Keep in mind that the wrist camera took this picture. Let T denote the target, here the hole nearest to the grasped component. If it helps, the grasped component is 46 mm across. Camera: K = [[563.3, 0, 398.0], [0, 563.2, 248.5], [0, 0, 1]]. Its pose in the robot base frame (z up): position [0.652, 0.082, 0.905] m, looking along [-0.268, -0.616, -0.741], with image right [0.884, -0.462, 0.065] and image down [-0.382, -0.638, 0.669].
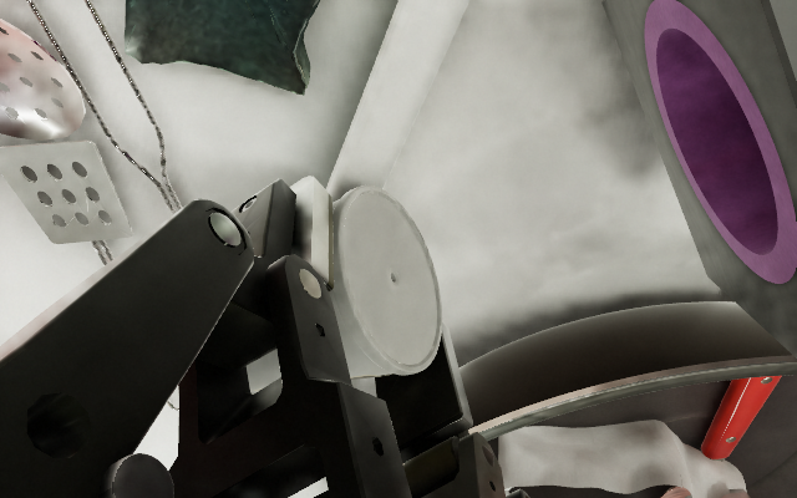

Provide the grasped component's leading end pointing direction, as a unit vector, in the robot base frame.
[0.98, 0.06, 0.20]
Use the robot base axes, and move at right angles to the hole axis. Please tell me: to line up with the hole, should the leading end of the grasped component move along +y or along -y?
+y
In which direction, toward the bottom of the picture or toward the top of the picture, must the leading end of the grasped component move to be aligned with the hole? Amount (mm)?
0 mm
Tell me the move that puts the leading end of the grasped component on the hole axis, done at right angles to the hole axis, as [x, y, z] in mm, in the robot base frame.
[0.0, 3.6, 3.4]
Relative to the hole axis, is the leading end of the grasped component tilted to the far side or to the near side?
near side
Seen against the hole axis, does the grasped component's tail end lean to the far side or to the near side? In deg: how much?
far side, 11 degrees
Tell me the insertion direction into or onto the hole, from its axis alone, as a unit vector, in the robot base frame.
[1.00, 0.00, 0.00]
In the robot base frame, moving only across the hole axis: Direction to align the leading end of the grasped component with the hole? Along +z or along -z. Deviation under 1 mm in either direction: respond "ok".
+z
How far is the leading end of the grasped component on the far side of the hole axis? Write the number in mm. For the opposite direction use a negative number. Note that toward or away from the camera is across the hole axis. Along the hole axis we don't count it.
5
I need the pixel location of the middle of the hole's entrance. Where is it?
(709, 143)
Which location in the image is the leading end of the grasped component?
(397, 276)
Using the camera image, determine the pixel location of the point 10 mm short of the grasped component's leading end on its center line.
(363, 286)
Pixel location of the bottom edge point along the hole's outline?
(759, 254)
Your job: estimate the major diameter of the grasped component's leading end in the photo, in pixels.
196 px
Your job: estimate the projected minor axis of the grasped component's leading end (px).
90 px
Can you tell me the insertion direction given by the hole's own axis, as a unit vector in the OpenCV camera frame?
[0.88, -0.38, -0.27]
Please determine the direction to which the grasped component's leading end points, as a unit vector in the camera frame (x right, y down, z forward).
[0.85, -0.28, -0.45]
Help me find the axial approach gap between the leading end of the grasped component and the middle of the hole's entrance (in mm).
71 mm
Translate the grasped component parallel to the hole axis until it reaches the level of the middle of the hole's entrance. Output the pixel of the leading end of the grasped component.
(704, 148)
